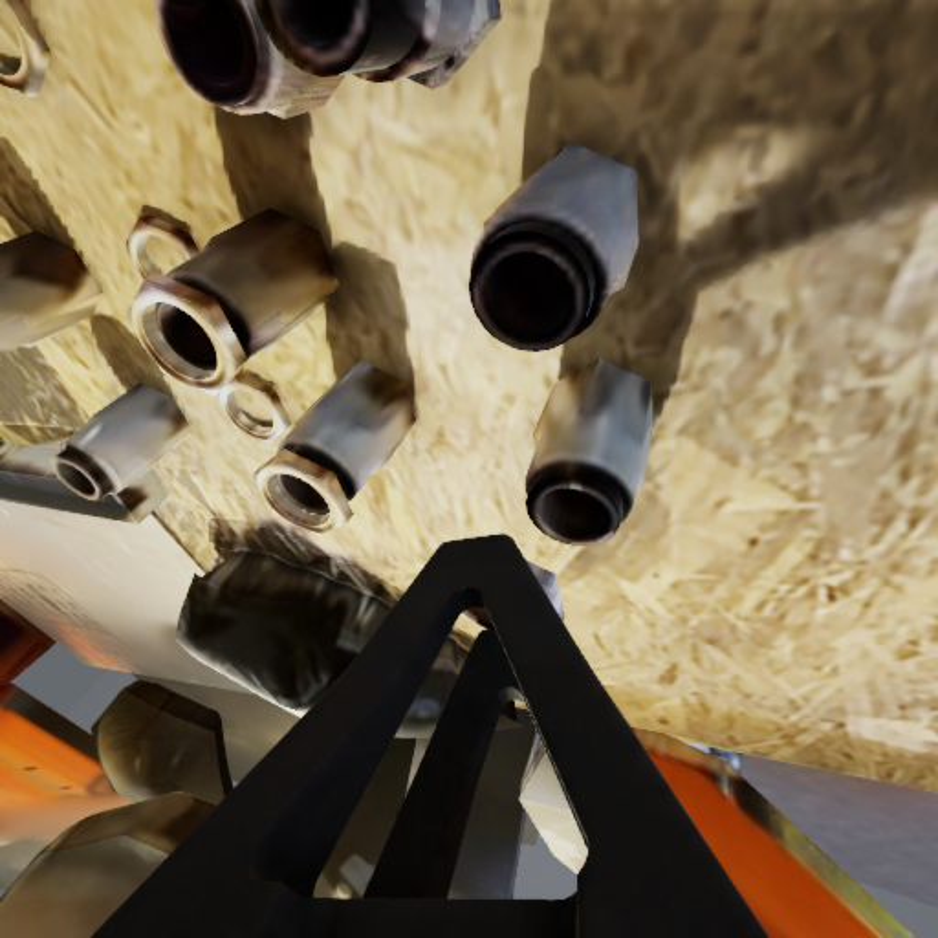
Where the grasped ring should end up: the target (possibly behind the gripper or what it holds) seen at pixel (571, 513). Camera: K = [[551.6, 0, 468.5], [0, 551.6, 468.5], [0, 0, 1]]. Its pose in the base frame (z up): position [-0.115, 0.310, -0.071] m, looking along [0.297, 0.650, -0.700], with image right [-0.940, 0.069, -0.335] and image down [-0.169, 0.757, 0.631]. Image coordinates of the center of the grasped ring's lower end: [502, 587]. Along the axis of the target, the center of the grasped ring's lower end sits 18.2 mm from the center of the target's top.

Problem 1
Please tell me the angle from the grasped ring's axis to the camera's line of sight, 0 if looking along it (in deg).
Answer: 58.2°

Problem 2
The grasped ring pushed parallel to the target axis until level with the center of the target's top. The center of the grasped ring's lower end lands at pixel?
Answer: [525, 527]

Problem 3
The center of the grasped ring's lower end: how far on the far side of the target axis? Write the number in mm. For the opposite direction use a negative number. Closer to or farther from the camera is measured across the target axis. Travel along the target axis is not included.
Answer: 9.7

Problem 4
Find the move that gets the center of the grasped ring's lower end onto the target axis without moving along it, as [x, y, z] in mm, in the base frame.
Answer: [-10.8, -7.7, 0.0]

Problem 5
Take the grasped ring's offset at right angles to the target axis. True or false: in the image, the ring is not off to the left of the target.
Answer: False

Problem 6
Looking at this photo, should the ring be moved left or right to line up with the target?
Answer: It should be moved right.

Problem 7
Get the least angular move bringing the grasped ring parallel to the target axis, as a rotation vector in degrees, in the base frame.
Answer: [3, 0, 0]

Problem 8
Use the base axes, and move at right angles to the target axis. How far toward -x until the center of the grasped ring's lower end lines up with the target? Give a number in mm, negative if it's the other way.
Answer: 10.8

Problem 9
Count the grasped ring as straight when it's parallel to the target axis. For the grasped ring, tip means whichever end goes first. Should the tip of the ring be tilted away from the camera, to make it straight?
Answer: Yes

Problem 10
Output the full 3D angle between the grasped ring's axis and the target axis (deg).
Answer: 3.1°
